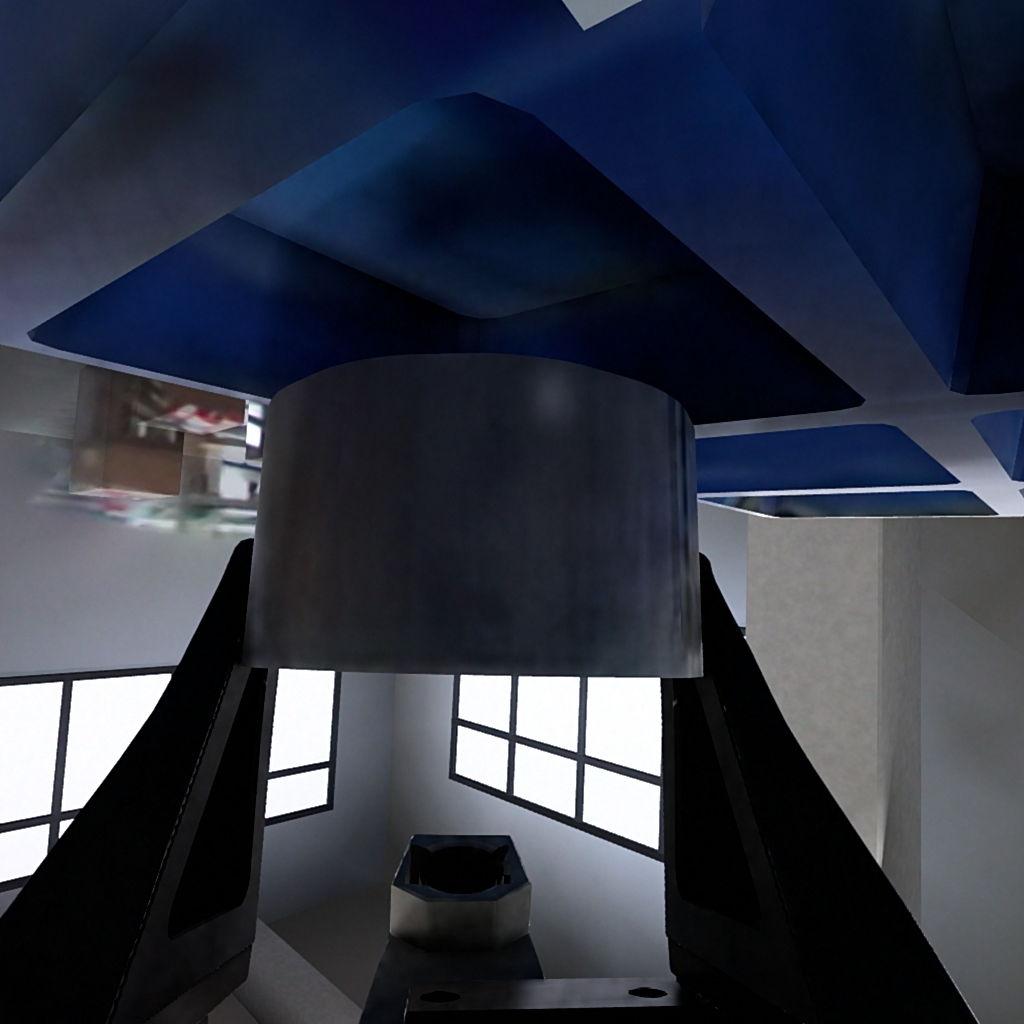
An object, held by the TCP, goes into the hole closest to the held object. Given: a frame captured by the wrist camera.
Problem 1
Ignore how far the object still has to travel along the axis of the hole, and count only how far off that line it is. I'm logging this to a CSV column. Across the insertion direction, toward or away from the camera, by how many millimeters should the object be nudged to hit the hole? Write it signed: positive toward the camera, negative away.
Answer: 8
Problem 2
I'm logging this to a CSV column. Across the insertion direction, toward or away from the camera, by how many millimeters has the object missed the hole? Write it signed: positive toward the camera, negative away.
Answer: -8
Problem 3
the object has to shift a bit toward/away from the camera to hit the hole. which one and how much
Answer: toward, 8 mm
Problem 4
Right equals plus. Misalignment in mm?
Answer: 2 mm
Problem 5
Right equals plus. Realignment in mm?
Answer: -2 mm
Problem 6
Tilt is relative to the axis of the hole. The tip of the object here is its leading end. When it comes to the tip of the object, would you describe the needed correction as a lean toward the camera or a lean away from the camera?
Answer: Toward
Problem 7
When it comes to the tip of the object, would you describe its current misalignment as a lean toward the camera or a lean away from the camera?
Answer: Away
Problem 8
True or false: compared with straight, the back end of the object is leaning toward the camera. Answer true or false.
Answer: true
